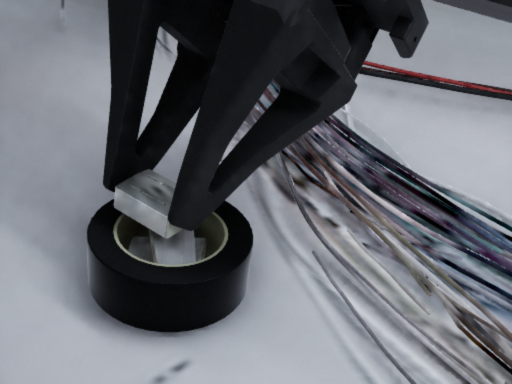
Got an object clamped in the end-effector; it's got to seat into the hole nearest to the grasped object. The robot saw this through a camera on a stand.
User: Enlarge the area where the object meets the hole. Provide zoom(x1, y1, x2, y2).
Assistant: zoom(50, 130, 270, 350)
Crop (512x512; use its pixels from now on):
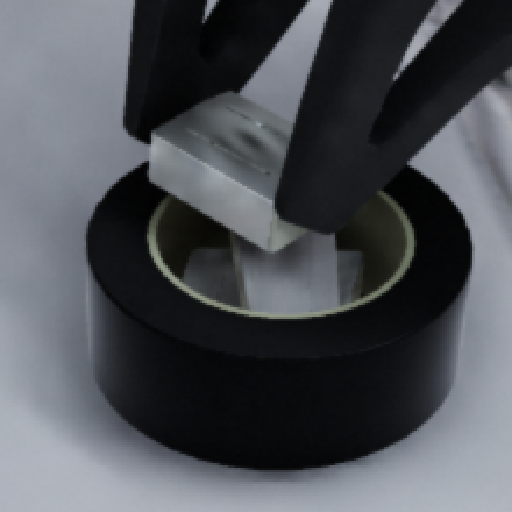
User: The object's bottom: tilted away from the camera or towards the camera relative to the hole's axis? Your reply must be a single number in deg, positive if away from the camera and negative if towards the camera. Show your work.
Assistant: Bottom at (244, 191)
10 mm back along its center line: (252, 133)
If it were straight, that would be at (246, 136)
The difference has a component of 2.9 px away from the camera
At about 3.7 px/mm, that's 2.9 / 3.7 = 0.8 mm
Its top leans asin(0.8 / 10) = 5° that way, so its bottom points towards the camera
Answer: -5
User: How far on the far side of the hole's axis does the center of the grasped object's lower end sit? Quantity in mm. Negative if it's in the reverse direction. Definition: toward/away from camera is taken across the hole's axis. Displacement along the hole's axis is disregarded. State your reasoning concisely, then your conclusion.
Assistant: Bottom at (244, 191), hole at (282, 233)
Gap along the axis ≈ 3.9 mm
Pushed straight in, it lands at (243, 213)
Its miss has a component of 19.4 px away from the camera
Scale that way ≈ 3.92 px/mm
Offset = 19.4 / 3.92 = 4.9 mm
Answer: 4.9
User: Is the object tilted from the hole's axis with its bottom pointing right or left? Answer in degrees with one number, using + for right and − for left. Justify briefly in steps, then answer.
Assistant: Bottom at (244, 191)
10 mm back along its center line: (252, 133)
If it were straight, that would be at (246, 136)
The difference has a component of 5.7 px right
At about 6.88 px/mm, that's 5.7 / 6.88 = 0.8 mm
Its top leans asin(0.8 / 10) = 5° that way, so its bottom points left
Answer: -5
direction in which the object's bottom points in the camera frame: [-0.18, 0.87, 0.46]
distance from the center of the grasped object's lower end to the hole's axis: 7.7 mm
